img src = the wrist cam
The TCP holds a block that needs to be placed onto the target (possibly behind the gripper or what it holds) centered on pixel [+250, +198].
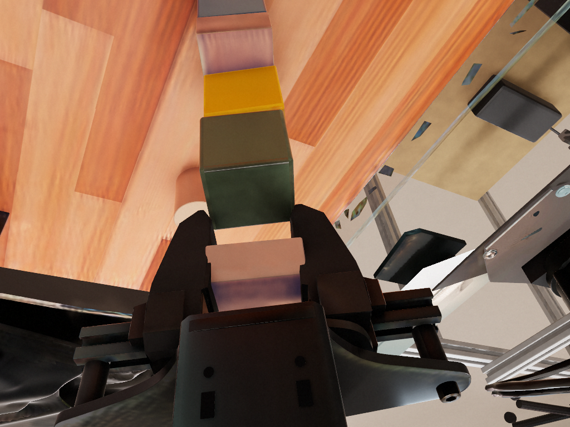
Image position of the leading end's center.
(256, 268)
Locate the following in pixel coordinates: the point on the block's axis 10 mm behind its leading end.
(258, 294)
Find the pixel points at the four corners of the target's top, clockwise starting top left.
(198, 170), (294, 159), (295, 222), (212, 232)
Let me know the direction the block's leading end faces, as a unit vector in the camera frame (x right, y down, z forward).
[-0.10, -0.71, 0.69]
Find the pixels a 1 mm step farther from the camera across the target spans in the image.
2.1
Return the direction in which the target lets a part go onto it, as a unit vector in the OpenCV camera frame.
[-0.13, -0.72, 0.68]
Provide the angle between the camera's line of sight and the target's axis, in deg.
44
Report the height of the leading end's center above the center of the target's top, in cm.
1.88
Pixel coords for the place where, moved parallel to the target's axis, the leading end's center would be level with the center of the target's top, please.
(252, 226)
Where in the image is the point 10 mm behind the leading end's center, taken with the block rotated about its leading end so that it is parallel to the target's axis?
(259, 294)
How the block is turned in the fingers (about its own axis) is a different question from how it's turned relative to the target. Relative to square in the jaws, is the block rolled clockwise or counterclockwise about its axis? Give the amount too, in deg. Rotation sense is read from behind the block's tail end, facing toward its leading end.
1° clockwise
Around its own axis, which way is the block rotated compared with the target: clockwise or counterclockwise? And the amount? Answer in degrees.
1° clockwise
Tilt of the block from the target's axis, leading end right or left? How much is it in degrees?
1° right
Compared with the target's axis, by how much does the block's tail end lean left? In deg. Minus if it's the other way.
+1
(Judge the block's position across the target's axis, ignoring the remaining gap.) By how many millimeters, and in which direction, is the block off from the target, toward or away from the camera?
14.2 mm away from the camera
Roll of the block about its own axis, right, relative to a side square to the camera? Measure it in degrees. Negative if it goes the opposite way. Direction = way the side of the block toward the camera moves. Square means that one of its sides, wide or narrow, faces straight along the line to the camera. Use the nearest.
-1
